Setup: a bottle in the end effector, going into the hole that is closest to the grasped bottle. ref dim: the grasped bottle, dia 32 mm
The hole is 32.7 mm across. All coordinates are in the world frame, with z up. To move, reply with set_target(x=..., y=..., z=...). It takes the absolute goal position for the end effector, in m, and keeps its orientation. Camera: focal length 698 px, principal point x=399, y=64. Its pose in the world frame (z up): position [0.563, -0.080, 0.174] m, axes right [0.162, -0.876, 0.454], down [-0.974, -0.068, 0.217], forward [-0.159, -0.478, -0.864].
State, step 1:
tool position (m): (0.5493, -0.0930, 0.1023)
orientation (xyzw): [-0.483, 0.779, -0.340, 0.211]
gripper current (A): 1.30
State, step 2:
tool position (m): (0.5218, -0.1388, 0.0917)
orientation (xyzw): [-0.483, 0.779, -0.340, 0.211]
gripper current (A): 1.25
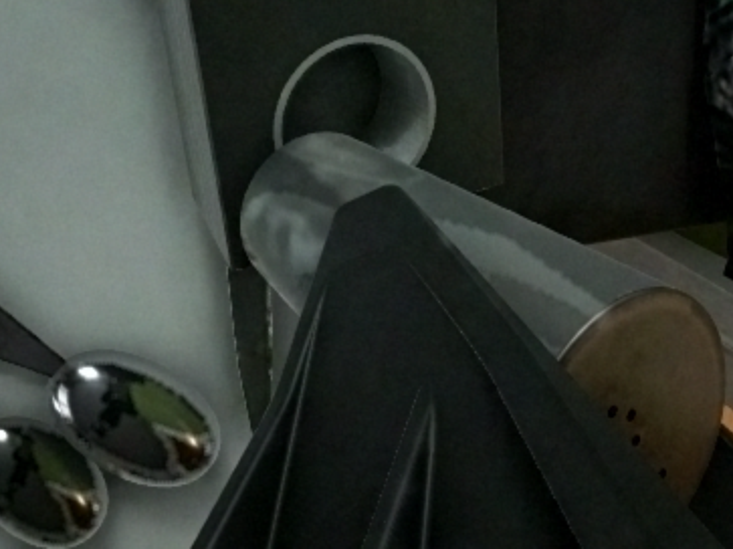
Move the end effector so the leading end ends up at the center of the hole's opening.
set_target(x=0.5398, y=-0.1459, z=0.0891)
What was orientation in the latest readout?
[-0.483, 0.779, -0.340, 0.211]
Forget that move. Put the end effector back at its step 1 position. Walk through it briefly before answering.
Now at (0.5218, -0.1388, 0.0917)
Move by (0.0275, 0.0458, 0.0106)
x: 0.5218 + 0.0275 = 0.5493
y: -0.1388 + 0.0458 = -0.0930
z: 0.0917 + 0.0106 = 0.1023
Answer: set_target(x=0.5493, y=-0.0930, z=0.1023)
